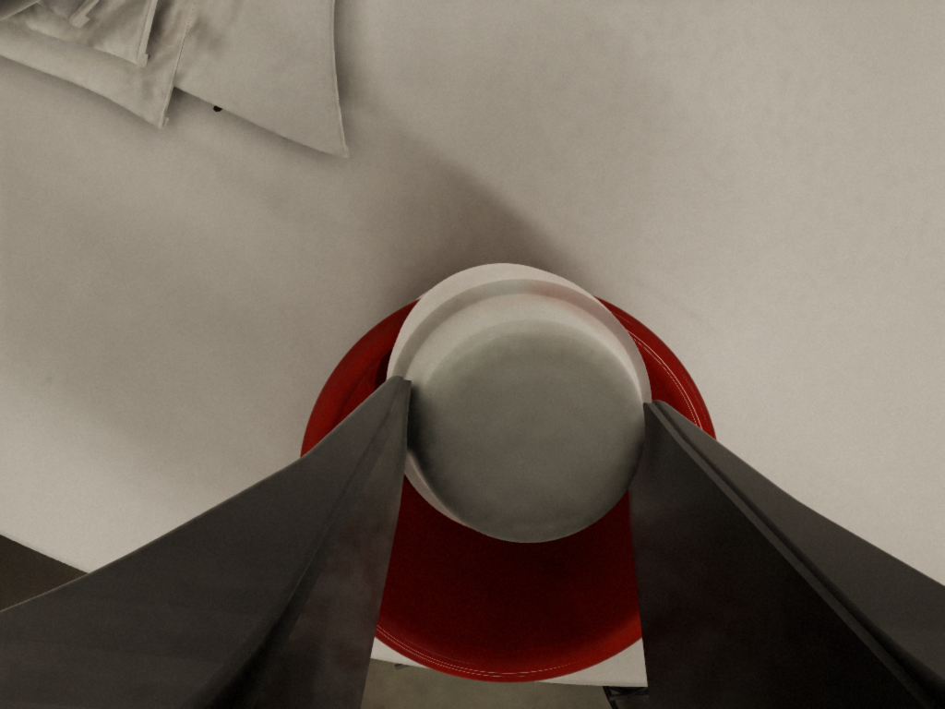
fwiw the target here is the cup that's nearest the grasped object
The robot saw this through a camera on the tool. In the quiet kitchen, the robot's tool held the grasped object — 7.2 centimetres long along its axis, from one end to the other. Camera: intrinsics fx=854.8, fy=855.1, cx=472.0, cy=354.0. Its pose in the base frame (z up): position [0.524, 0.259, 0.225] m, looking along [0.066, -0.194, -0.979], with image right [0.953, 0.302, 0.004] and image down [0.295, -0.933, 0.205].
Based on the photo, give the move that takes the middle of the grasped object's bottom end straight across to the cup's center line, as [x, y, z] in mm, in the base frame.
[10.7, -25.3, 0.0]
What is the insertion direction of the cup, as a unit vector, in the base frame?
[0.00, 0.00, -1.00]
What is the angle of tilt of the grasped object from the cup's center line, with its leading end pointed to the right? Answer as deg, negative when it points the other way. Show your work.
Leading end at (502, 373)
50 mm back along its center line: (517, 442)
If it were straight, that would be at (514, 449)
The difference has a component of 3.4 px to the right
At about 6.77 px/mm, that's 3.4 / 6.77 = 0.5 mm
Its tail end leans asin(0.5 / 50) = 1° that way, so its leading end points to the left
So: -1
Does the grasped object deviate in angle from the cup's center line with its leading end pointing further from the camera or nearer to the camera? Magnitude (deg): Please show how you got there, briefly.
Leading end at (502, 373)
50 mm back along its center line: (517, 442)
If it were straight, that would be at (514, 449)
The difference has a component of 6.8 px nearer to the camera
At about 6.47 px/mm, that's 6.8 / 6.47 = 1.1 mm
Its tail end leans asin(1.1 / 50) = 1° that way, so its leading end points further from the camera
So: Further, 1°
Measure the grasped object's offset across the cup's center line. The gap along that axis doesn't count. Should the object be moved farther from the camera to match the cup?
Yes
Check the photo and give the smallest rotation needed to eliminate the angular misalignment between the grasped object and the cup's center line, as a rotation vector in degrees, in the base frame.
[1, 0, 0]
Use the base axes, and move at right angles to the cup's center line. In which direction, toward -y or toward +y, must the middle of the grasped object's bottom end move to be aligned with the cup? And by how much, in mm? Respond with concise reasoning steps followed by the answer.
Move to the right ≈ -1.6 mm, along [0.90, 0.44, 0.00]
Move further from the camera ≈ 27.4 mm, along [0.44, -0.90, 0.00]
y: -1.6 × 0.44 + 27.4 × -0.9 = -25.4 mm
So: -y, 25.4 mm
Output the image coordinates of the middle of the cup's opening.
(512, 493)
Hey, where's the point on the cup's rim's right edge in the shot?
(704, 465)
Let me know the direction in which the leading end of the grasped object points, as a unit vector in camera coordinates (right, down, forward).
[-0.01, -0.18, 0.98]
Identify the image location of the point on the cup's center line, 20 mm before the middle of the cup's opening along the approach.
(517, 531)
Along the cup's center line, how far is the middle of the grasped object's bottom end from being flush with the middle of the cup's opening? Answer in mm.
3.3 mm
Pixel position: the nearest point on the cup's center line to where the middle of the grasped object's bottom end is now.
(513, 499)
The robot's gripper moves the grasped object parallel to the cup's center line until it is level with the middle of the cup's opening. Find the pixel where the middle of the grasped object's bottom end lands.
(501, 369)
